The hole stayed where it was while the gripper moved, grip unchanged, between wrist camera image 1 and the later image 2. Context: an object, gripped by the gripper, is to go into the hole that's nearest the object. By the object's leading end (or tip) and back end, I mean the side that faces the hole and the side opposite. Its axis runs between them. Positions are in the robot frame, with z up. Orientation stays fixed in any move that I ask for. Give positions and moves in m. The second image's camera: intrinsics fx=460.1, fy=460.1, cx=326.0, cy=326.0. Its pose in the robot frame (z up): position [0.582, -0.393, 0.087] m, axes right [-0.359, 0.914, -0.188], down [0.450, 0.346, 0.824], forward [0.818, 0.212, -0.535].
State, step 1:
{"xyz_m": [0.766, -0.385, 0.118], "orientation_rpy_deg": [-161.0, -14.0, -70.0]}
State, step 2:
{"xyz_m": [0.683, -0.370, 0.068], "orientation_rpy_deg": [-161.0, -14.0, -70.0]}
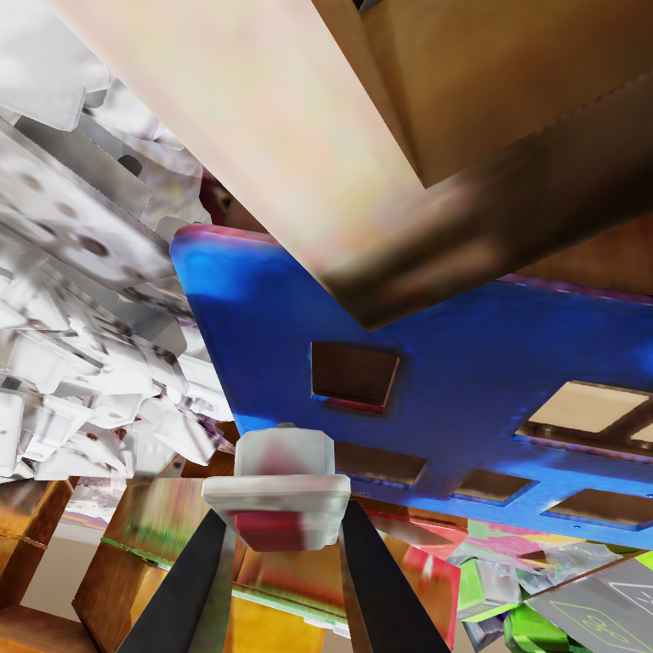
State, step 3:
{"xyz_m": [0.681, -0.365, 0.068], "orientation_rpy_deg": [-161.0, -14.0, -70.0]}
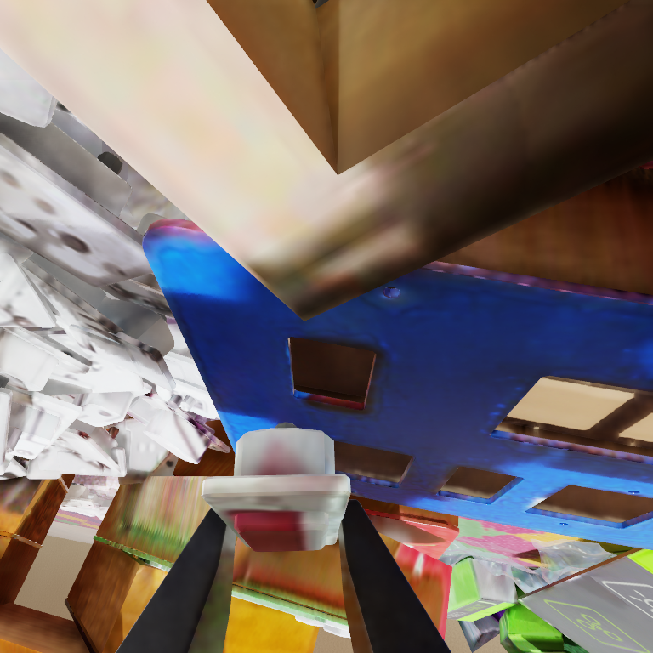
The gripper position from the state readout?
[0.681, -0.365, 0.068]
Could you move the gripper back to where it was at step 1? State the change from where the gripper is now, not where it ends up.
[0.085, -0.020, 0.050]
